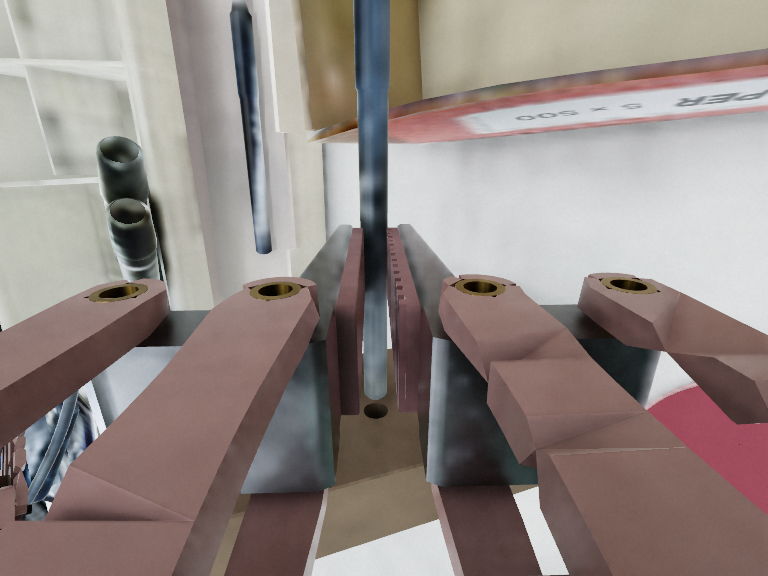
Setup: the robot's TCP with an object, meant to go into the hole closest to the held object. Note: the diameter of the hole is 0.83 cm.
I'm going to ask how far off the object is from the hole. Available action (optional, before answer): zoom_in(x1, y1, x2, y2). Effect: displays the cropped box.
zoom_in(300, 310, 460, 470)
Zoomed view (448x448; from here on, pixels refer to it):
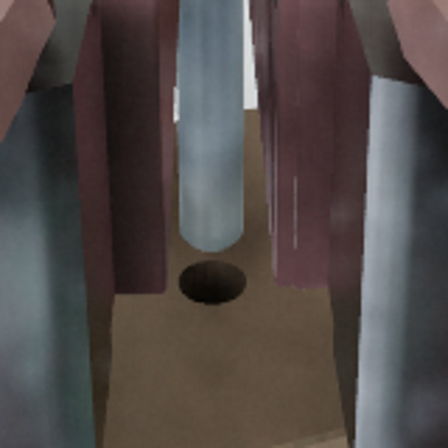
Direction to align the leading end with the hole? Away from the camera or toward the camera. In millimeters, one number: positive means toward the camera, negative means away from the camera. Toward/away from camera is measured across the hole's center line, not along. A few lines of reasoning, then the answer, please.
Leading end at [211, 235], hole at [212, 281]
Gap along the axis ≈ 5.0 mm
Pushed straight in, it lands at [211, 269]
Its miss has a component of 12.7 px away from the camera
Scale that way ≈ 5.14 px/mm
Offset = 12.7 / 5.14 = 2.5 mm
=> 2.5
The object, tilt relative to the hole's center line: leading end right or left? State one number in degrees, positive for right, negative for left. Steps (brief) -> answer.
Leading end at [211, 235]
20 mm back along its center line: [210, 97]
If it were straight, that would be at [212, 90]
The difference has a component of 1.8 px left
At about 8.61 px/mm, that's 1.8 / 8.61 = 0.2 mm
Its tail end leans asin(0.2 / 20) = 1° that way, so its leading end points right
=> 1
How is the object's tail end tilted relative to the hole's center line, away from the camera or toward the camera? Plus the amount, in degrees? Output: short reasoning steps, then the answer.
Leading end at [211, 235]
20 mm back along its center line: [210, 97]
If it were straight, that would be at [212, 90]
The difference has a component of 6.2 px toward the camera
At about 4.13 px/mm, that's 6.2 / 4.13 = 1.5 mm
Its tail end leans asin(1.5 / 20) = 4° that way, so its leading end points away from the camera
=> Toward, 4 degrees
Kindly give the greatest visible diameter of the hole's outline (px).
68 px
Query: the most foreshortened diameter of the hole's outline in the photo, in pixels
44 px
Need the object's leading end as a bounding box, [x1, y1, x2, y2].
[180, 215, 243, 256]
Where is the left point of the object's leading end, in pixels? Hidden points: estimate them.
[180, 235]
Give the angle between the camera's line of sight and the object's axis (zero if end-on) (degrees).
50 degrees
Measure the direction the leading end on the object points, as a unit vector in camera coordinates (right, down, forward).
[0.00, 0.91, 0.42]
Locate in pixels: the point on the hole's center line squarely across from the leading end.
[212, 247]
